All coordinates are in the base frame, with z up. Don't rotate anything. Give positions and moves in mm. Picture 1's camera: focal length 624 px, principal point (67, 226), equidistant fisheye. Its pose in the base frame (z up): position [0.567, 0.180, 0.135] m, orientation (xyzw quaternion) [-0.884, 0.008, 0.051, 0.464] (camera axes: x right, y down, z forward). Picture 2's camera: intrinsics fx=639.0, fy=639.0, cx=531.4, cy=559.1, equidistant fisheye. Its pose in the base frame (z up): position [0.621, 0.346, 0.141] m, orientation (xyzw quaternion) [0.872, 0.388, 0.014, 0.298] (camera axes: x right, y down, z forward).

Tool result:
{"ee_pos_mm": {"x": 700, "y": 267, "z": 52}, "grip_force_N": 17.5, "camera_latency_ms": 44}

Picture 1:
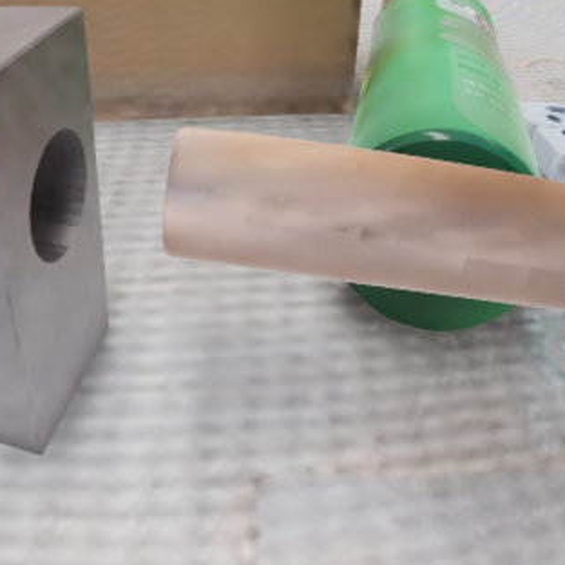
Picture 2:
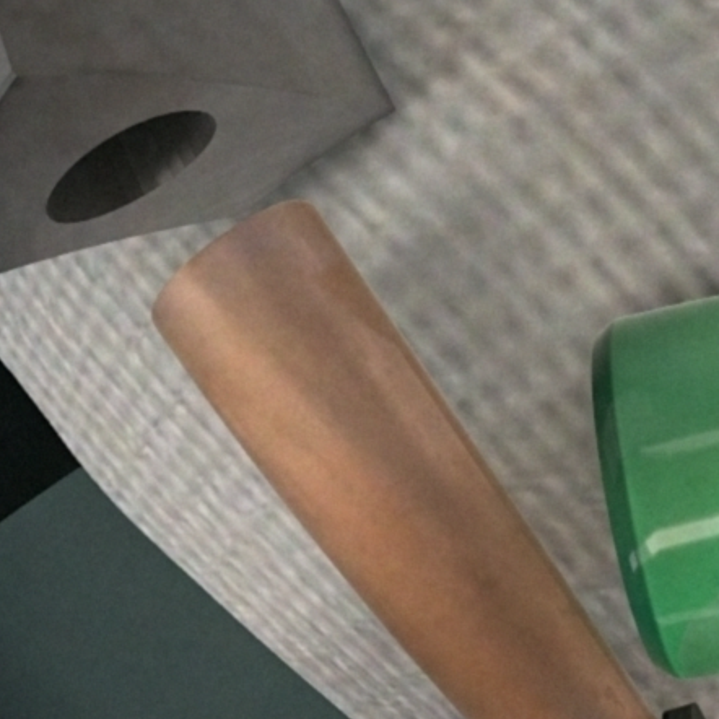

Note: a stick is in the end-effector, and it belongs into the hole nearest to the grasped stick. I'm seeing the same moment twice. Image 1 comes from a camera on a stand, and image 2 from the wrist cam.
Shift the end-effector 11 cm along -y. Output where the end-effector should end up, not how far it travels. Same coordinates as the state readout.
{"x": 700, "y": 157, "z": 52}

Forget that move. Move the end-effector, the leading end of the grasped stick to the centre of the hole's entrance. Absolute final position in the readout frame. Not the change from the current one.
{"x": 675, "y": 267, "z": 53}
